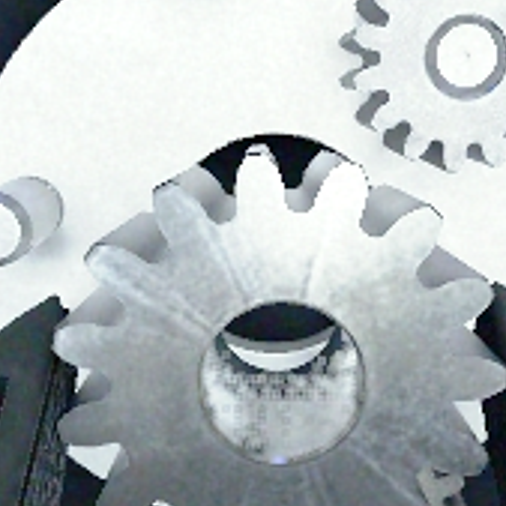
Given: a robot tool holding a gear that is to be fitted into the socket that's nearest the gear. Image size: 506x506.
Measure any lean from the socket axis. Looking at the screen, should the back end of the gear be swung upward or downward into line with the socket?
downward

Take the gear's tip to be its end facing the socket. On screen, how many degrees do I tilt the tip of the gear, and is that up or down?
3.6°, up

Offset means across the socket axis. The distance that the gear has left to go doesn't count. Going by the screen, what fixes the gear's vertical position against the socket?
Bring it lower

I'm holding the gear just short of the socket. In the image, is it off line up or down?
up

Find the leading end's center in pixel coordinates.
(277,312)

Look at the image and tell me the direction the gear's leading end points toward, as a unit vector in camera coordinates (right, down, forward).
[-0.04, -0.12, 0.99]

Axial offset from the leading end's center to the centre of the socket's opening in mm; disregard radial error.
Unclear when looking along the axis: roughly 56 to 74 mm. A look from the side would help.

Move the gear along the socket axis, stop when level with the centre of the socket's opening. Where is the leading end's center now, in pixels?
(271,213)

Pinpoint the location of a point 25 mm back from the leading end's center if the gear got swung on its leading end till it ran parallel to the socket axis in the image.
(282,394)

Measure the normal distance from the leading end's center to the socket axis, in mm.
7.5 mm
